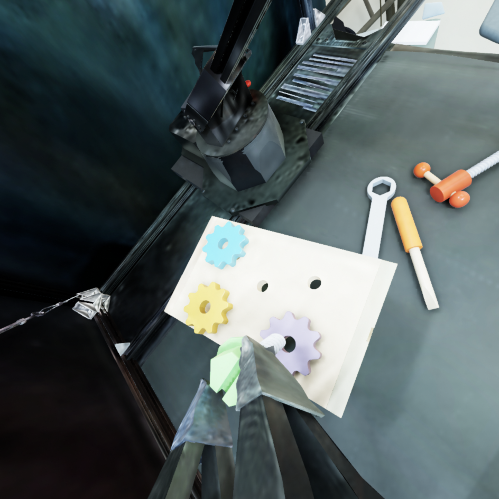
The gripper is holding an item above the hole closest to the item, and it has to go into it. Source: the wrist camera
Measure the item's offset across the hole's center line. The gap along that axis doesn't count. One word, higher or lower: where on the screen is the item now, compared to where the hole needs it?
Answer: higher
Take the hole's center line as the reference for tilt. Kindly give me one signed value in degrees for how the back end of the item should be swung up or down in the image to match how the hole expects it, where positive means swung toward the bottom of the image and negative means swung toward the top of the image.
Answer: -21°
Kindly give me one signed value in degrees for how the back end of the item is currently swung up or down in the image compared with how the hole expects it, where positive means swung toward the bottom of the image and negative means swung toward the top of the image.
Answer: +21°
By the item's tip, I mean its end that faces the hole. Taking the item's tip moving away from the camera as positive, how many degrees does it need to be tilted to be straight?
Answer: 2°
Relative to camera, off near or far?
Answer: Near
